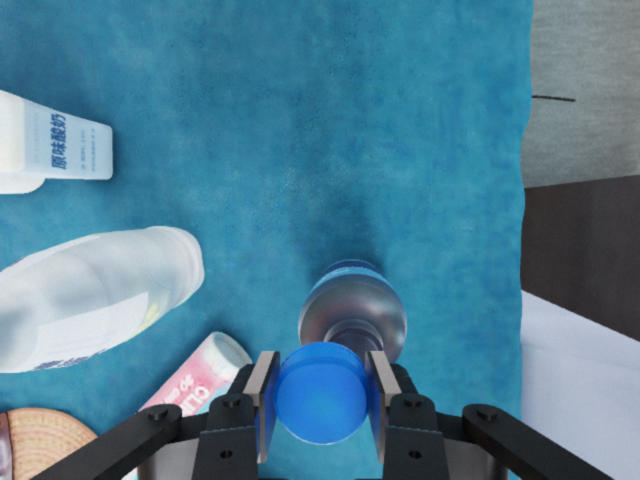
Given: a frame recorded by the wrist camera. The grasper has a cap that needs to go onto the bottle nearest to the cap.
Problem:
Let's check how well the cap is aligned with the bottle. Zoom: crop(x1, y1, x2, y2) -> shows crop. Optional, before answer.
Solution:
crop(240, 300, 410, 470)
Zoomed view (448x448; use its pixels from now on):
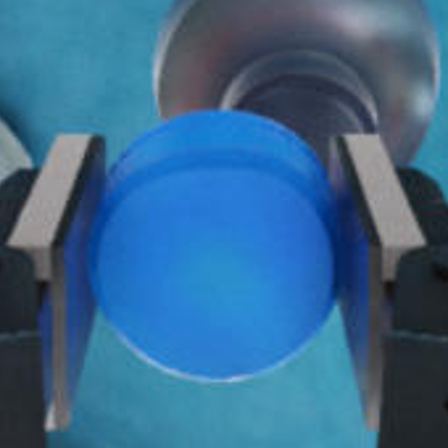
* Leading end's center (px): (217, 217)
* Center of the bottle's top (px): (300, 156)
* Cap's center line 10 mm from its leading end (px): (217, 251)
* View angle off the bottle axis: 22 deg
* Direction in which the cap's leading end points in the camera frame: [0.00, -0.09, 1.00]
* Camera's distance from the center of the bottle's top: 18.0 cm
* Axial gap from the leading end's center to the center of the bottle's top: 27 mm
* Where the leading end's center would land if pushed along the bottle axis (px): (224, 145)
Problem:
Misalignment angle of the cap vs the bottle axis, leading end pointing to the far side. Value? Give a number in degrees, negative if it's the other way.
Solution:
0
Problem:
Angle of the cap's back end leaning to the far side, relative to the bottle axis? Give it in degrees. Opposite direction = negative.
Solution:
0
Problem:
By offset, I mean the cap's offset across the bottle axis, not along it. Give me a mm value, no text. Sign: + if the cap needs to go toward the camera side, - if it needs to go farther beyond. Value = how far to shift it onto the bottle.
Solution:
-1
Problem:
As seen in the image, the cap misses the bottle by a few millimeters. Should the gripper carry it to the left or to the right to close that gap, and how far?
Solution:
To the right, 13 mm
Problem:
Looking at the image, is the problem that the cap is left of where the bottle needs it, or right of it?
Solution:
It's left of it.
